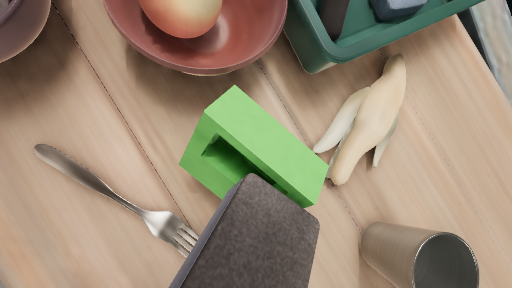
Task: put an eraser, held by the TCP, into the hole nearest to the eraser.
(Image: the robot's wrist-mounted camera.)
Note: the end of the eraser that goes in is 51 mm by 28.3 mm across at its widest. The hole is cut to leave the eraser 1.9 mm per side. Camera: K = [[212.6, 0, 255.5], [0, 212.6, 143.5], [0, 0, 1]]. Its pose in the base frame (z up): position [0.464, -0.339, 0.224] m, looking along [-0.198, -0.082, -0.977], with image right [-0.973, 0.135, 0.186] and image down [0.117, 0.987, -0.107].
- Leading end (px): (274, 202)
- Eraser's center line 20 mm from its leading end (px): (262, 232)
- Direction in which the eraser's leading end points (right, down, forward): [0.39, -0.64, 0.66]
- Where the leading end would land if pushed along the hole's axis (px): (277, 195)

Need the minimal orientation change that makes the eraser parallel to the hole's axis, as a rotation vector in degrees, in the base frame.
[0, 3, -3]

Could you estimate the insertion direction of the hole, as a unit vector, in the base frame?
[-0.64, -0.60, -0.48]

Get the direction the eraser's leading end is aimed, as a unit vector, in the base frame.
[-0.58, -0.63, -0.51]

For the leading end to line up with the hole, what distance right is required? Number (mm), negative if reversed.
-26.4

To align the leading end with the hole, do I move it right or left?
Left

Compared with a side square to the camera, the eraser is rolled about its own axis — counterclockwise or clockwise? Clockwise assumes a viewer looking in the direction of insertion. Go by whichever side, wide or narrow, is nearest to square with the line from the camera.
Clockwise

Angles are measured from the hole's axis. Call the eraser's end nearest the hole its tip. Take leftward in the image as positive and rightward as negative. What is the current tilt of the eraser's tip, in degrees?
4°
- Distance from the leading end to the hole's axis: 26.4 mm
